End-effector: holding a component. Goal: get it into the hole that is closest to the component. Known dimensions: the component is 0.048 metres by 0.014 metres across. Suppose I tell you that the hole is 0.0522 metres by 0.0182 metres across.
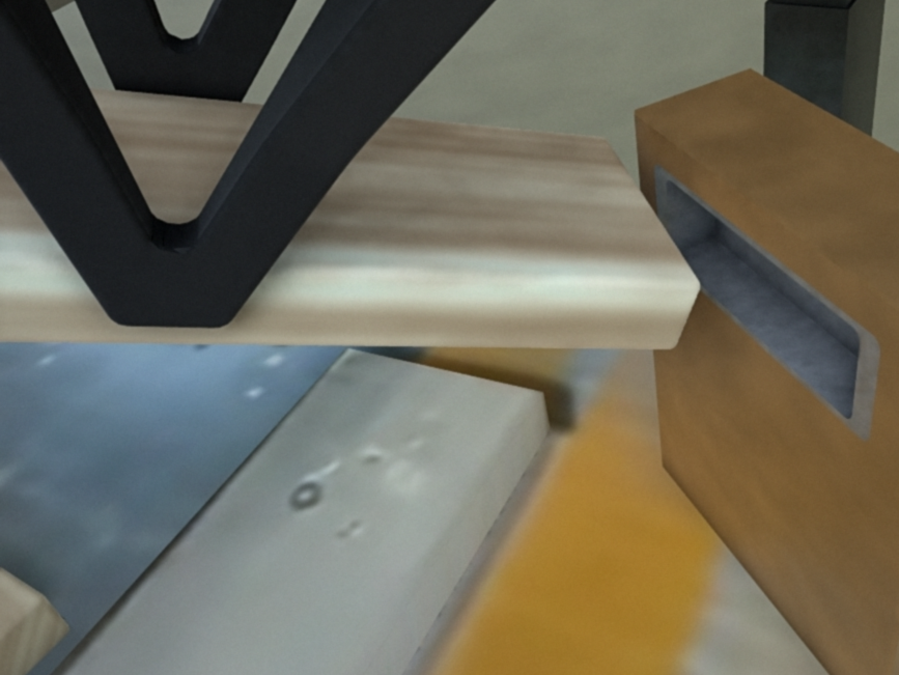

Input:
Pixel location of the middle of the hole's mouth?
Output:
(750, 289)

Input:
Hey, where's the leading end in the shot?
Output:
(639, 234)

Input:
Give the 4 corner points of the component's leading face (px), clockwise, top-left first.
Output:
(608, 134), (705, 284), (676, 353), (588, 196)

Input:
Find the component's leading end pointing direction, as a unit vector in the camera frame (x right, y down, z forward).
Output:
[0.94, 0.02, 0.34]

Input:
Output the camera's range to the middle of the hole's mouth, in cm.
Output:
16.0 cm

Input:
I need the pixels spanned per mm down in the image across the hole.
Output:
6.0

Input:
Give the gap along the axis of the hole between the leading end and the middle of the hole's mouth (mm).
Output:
9.6 mm

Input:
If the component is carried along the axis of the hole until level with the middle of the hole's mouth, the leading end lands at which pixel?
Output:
(685, 216)

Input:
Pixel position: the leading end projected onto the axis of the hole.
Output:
(701, 310)

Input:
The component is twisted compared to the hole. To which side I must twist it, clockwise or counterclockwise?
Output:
Counterclockwise

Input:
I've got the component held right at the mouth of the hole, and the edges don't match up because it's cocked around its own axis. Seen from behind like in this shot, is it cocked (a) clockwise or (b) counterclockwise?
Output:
a

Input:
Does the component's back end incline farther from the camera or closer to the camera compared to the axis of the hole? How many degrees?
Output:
Closer, 8°

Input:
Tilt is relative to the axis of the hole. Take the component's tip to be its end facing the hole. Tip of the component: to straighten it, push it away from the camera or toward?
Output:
Toward

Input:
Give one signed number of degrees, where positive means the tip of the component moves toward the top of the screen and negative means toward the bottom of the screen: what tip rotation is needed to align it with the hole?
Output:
22

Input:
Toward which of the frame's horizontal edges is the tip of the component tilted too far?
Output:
Toward the bottom edge

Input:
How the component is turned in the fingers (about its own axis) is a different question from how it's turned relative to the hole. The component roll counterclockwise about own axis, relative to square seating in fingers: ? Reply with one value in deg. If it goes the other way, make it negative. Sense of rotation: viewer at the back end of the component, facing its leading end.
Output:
1

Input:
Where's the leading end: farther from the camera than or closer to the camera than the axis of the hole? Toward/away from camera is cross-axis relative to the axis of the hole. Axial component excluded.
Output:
Farther

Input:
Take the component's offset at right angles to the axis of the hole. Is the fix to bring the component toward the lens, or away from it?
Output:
Toward the lens, 12.2 mm.

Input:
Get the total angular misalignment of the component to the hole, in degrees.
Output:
23°
